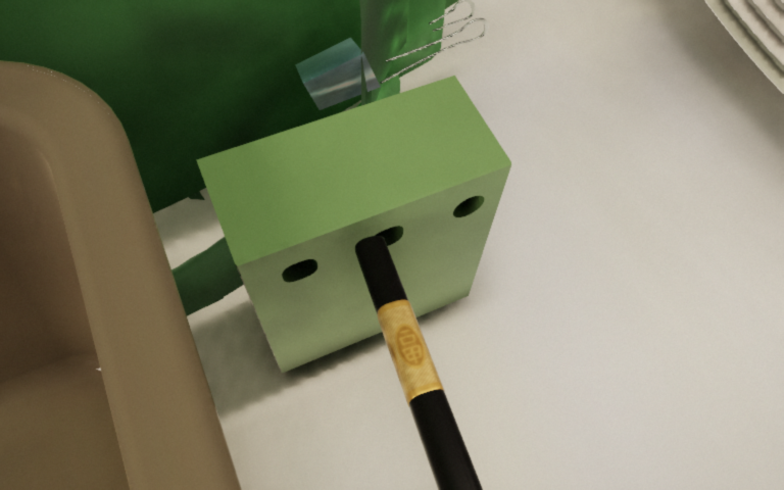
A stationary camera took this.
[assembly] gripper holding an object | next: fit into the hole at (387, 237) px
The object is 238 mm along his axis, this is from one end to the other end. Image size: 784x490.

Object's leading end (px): (369, 243)
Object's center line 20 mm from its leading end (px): (397, 321)
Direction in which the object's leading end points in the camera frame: [-0.31, -0.77, 0.56]
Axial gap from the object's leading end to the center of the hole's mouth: 4.1 mm
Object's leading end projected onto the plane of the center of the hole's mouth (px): (361, 228)
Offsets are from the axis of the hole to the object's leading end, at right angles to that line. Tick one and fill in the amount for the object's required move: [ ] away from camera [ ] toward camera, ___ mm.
Away from camera, 9.8 mm
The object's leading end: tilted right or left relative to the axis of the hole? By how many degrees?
5° right
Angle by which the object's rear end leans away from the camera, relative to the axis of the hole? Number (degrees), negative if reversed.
-9
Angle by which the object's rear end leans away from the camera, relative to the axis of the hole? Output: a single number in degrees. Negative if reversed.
-9
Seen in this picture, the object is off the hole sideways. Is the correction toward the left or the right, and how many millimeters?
Toward the right, 4.2 mm
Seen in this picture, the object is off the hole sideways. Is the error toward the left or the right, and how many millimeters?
Toward the left, 4.2 mm
